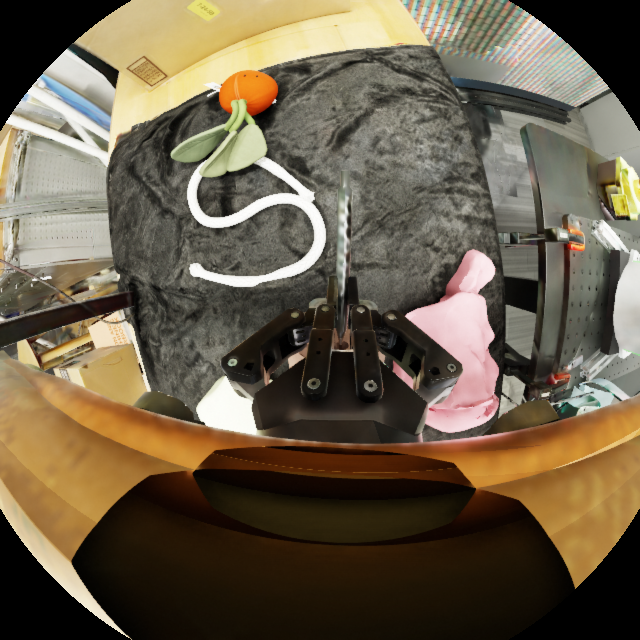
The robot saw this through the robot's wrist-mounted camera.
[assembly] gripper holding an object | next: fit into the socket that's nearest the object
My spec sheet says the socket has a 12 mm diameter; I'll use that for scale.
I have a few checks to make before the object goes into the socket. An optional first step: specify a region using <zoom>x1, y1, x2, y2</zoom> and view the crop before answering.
<zoom>280, 270, 380, 370</zoom>
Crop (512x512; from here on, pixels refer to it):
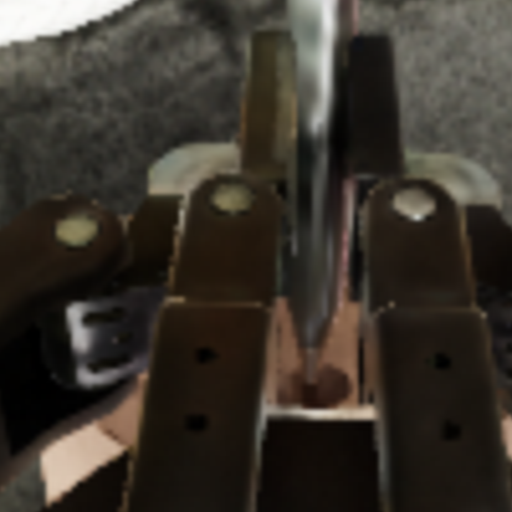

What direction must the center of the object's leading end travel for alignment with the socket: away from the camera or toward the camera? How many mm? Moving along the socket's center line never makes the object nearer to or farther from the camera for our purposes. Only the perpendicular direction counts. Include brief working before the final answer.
Leading end at (308, 380), socket at (318, 385)
Gap along the axis ≈ 2.8 mm
Pushed straight in, it lands at (308, 392)
Its miss has a component of 7.1 px toward the camera
Scale that way ≈ 3.74 px/mm
Offset = 7.1 / 3.74 = 1.9 mm
Answer: away, 1.9 mm

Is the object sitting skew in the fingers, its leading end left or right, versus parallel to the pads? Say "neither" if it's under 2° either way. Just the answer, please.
neither

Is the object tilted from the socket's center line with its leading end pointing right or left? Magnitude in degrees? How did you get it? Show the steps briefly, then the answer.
Leading end at (308, 380)
50 mm back along its center line: (319, 132)
If it were straight, that would be at (312, 132)
The difference has a component of 7.0 px right
At about 6.56 px/mm, that's 7.0 / 6.56 = 1.1 mm
Its tail end leans asin(1.1 / 50) = 1° that way, so its leading end points left
Answer: left, 1°

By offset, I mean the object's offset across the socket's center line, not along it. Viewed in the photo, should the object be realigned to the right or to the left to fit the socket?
Right

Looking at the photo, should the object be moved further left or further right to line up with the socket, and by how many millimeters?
Further right, 1.7 mm

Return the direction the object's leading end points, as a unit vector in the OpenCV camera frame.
[0.01, 0.81, 0.59]

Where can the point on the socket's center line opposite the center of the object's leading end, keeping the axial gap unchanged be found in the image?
(318, 373)
